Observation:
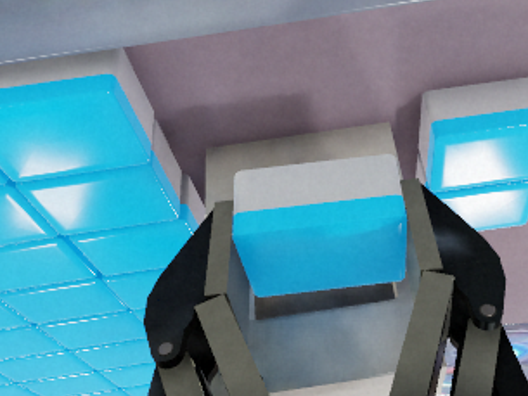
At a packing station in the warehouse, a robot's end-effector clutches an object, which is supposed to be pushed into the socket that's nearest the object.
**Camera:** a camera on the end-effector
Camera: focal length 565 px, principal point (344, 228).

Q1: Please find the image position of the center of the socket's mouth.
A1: (319, 274)

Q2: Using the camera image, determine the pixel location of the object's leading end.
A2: (327, 258)

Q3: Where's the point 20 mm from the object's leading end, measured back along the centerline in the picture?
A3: (322, 224)

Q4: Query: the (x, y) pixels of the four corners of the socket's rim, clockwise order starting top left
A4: (246, 251), (385, 231), (398, 299), (248, 321)

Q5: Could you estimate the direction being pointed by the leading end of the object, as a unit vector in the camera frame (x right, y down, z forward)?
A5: [0.07, 0.60, 0.80]

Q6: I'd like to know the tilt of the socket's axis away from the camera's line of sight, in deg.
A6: 29

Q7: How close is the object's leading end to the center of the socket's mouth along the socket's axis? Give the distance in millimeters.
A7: 8.4 mm

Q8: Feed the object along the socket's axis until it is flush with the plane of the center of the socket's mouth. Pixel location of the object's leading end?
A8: (329, 269)

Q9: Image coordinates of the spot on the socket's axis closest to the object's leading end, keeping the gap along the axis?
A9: (317, 263)

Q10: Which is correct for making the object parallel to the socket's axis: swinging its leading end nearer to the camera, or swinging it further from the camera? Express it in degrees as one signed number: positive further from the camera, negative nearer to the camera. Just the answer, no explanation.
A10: 3

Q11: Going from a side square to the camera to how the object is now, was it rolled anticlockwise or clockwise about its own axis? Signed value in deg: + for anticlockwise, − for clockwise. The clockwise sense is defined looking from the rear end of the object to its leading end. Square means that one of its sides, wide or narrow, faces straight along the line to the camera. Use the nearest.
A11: -4

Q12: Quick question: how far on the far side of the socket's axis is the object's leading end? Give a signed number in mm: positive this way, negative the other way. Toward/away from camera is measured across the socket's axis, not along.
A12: 1.1

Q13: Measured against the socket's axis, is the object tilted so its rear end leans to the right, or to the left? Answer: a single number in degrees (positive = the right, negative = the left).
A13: 1
